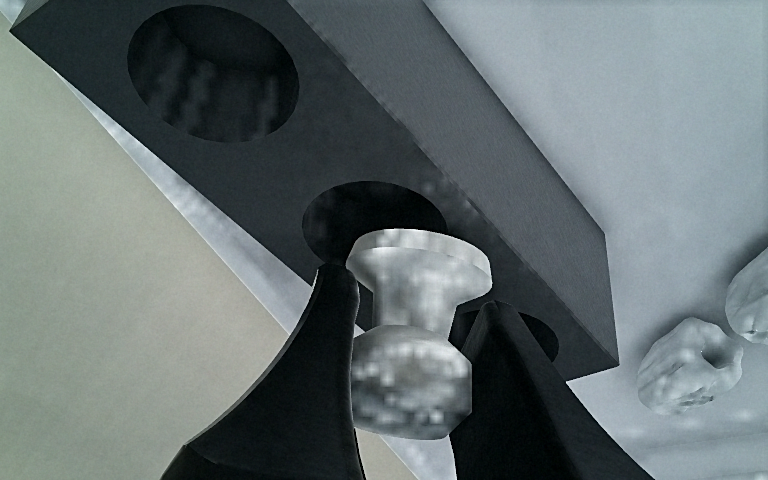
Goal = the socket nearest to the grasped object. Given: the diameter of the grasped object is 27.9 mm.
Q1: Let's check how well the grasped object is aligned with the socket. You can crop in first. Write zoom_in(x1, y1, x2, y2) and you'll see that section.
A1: zoom_in(240, 80, 630, 470)
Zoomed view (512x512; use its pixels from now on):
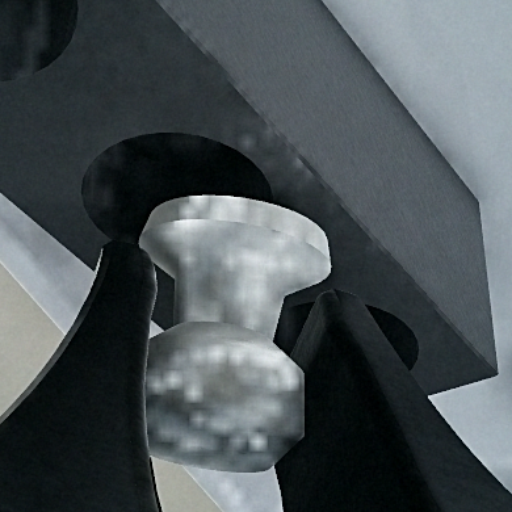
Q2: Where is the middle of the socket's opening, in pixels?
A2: (177, 201)
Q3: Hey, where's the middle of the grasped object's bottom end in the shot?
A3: (237, 232)
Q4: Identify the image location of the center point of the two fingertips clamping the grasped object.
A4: (213, 330)
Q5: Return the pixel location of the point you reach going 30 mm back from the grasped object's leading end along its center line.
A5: (207, 435)
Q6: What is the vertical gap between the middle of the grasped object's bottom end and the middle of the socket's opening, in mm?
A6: 5.0 mm
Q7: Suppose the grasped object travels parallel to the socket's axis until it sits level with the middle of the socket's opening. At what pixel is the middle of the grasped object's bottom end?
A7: (239, 206)
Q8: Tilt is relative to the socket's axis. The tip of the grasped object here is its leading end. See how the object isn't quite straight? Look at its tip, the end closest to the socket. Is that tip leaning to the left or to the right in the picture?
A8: Right
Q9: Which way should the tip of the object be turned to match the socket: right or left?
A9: Left
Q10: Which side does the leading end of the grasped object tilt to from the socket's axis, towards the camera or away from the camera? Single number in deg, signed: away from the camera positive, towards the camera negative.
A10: -19
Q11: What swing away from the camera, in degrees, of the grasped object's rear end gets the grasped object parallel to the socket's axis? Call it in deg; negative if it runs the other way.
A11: -19
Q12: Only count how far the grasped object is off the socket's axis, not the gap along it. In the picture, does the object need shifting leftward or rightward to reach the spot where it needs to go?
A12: It needs shifting leftward.
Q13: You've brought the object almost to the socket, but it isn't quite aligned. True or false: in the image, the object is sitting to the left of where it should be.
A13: False
